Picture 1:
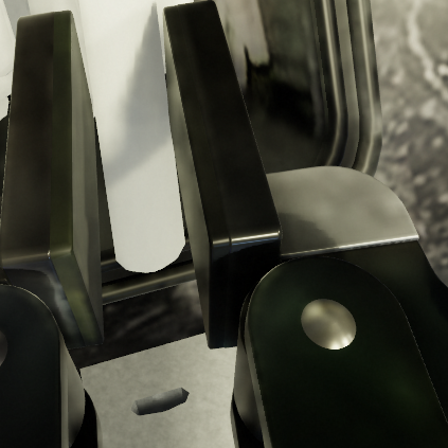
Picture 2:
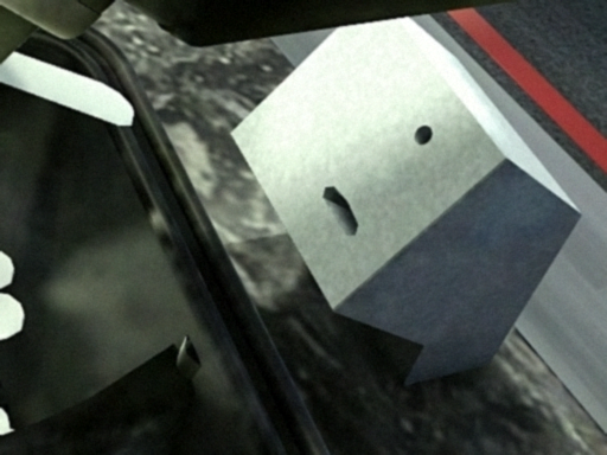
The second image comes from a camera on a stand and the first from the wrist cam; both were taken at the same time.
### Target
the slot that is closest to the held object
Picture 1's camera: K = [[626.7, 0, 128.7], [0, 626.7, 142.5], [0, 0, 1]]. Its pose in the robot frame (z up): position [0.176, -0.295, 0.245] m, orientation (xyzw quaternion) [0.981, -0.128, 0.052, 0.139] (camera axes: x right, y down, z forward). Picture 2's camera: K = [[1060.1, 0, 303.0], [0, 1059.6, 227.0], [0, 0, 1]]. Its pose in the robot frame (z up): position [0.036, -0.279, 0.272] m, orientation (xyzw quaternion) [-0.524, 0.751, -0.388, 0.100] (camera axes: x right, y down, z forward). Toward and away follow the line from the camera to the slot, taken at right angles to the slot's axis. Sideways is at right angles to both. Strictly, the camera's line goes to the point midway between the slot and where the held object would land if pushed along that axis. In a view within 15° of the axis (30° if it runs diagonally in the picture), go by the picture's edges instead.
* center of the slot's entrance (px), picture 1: (160, 402)
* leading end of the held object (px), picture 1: (154, 268)
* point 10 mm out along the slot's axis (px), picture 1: (157, 391)
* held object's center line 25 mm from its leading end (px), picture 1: (138, 178)
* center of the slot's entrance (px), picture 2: (341, 209)
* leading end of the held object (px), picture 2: (130, 109)
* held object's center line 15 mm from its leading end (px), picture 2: (66, 87)
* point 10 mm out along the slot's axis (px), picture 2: (317, 197)
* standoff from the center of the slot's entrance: 66 mm
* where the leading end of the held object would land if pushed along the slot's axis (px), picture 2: (319, 205)
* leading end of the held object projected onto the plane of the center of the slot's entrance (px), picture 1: (175, 381)
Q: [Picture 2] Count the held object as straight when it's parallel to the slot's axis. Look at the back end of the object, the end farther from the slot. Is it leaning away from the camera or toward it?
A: Away
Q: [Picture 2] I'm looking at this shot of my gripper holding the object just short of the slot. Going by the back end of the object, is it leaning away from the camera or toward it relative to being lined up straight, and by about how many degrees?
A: Away from the camera, 4°
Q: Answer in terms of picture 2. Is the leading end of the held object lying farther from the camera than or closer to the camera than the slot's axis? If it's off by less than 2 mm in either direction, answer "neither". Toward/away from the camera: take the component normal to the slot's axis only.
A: farther
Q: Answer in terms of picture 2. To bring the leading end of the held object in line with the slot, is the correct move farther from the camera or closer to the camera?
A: closer
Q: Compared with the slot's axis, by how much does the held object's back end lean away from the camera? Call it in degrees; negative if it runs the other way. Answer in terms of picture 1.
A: 8
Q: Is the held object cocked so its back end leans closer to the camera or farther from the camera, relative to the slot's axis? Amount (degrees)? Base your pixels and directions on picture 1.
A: 8 degrees farther
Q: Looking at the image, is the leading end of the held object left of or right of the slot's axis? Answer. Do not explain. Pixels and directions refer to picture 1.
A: right
